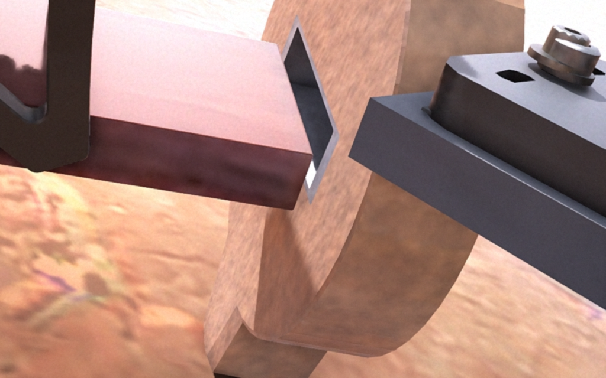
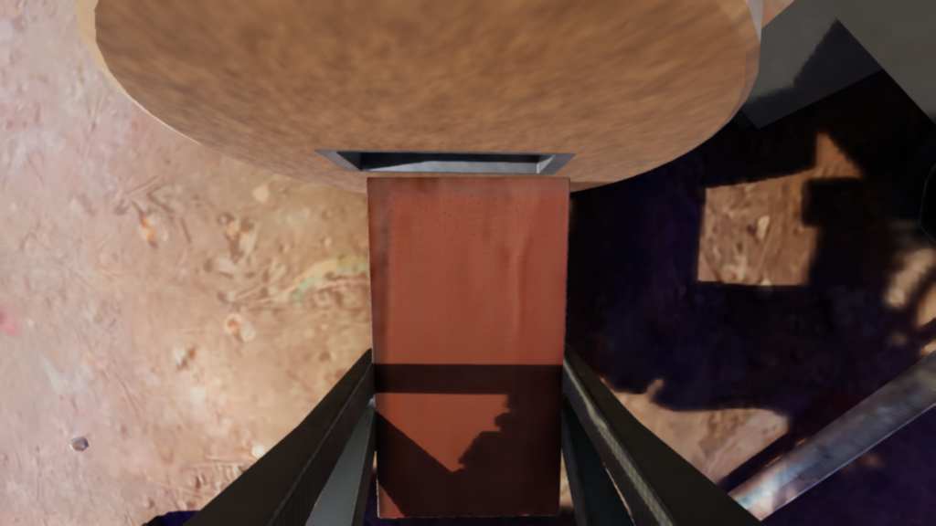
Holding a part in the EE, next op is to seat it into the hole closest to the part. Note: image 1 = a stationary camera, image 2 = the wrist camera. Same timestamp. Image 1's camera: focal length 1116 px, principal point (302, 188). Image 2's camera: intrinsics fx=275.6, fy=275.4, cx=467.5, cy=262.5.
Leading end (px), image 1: (285, 122)
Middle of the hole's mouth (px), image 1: (303, 102)
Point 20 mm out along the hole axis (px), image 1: (236, 86)
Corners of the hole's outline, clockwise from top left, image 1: (297, 25), (333, 131), (309, 189), (277, 78)
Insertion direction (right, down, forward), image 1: [0.93, 0.20, 0.31]
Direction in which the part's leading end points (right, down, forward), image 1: [0.94, 0.15, 0.30]
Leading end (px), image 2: (468, 182)
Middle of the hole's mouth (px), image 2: (448, 163)
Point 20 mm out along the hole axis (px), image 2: (447, 227)
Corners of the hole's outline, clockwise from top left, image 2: (334, 151), (556, 155), (539, 173), (360, 170)
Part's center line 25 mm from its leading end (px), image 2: (468, 257)
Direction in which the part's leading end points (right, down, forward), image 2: [0.00, -1.00, -0.10]
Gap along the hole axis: 4.8 mm
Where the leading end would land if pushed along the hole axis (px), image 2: (468, 167)
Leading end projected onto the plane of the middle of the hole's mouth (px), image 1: (301, 126)
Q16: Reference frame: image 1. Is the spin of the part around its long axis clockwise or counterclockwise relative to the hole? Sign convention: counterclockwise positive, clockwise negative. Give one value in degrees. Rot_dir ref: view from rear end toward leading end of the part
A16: -1
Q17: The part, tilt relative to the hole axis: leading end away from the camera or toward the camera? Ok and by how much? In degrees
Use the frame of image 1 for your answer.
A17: 0°
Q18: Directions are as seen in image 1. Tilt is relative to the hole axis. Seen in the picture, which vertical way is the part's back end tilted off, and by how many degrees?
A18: Down, 3°
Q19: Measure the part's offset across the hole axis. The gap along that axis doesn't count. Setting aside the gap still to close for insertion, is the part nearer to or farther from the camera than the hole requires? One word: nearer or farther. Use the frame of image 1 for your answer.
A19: nearer
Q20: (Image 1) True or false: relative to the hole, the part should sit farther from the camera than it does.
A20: True
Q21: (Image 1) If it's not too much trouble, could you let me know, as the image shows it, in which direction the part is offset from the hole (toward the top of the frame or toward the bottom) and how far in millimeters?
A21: Toward the bottom of the frame, 6.6 mm
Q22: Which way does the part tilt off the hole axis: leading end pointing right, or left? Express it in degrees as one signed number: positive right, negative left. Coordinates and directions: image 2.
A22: -1
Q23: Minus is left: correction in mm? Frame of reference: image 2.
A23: -6.7 mm
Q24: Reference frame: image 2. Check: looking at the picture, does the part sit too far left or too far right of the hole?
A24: Too far right
